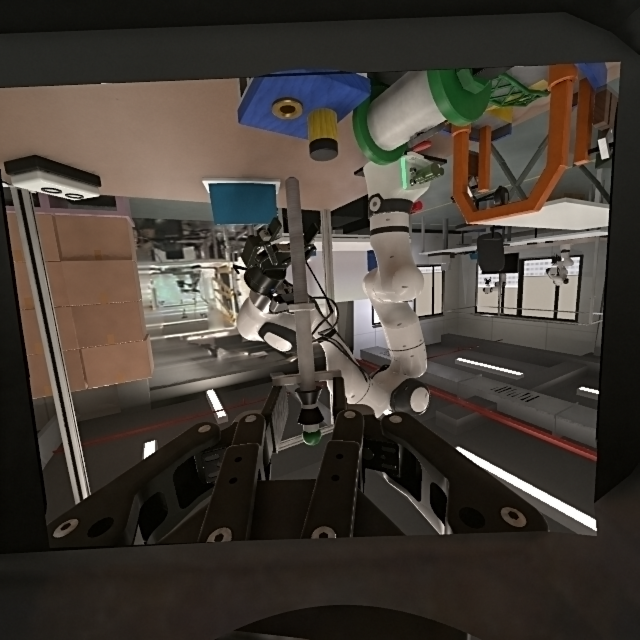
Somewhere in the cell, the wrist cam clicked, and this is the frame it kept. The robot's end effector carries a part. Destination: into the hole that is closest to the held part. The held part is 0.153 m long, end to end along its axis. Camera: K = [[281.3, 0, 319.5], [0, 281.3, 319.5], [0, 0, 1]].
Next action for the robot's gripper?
Tilt the part's rear end 8° away from the camera, pivoting on its leading end. Move the part 4.1 mm toward the camera. Then guide it straight in.
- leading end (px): (291, 178)
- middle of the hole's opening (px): (287, 111)
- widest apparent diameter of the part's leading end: 13 px
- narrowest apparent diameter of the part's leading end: 6 px
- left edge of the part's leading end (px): (285, 178)
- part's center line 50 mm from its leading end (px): (298, 265)
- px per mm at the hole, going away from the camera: 1.1
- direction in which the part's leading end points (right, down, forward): [-0.08, -1.00, 0.00]
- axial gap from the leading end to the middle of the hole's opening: 33.0 mm
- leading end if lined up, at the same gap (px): (291, 175)
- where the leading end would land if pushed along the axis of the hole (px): (287, 115)
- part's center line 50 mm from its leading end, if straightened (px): (297, 267)
